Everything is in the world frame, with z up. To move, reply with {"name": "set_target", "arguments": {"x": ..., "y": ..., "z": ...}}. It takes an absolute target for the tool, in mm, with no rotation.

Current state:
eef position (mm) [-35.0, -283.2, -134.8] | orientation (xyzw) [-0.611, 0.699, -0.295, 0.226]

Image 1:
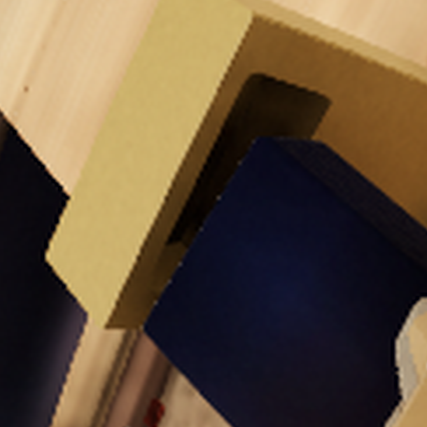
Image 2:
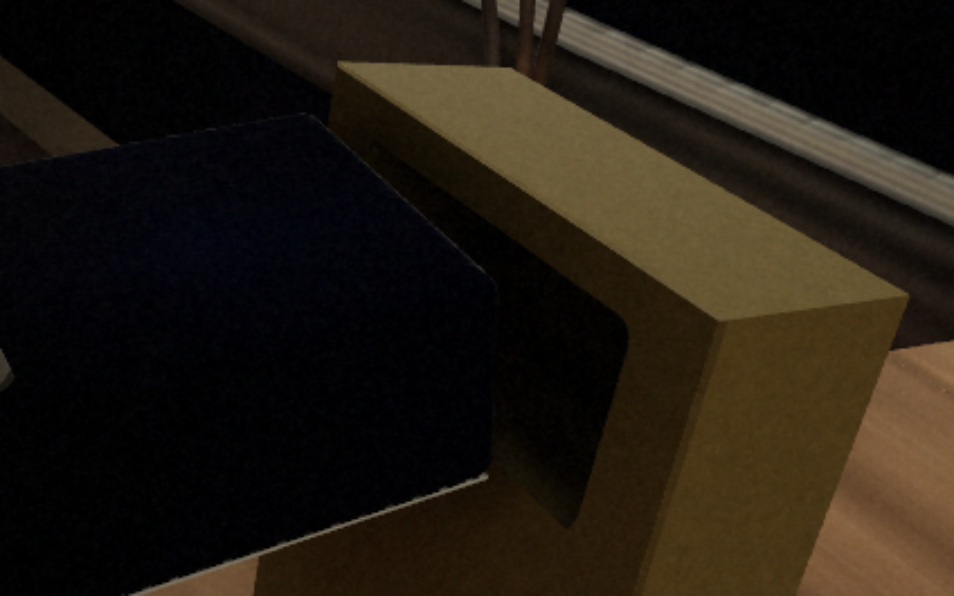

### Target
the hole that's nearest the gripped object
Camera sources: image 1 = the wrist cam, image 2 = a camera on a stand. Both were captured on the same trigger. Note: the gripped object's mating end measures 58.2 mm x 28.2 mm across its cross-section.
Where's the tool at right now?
[-35.0, -283.2, -134.8]
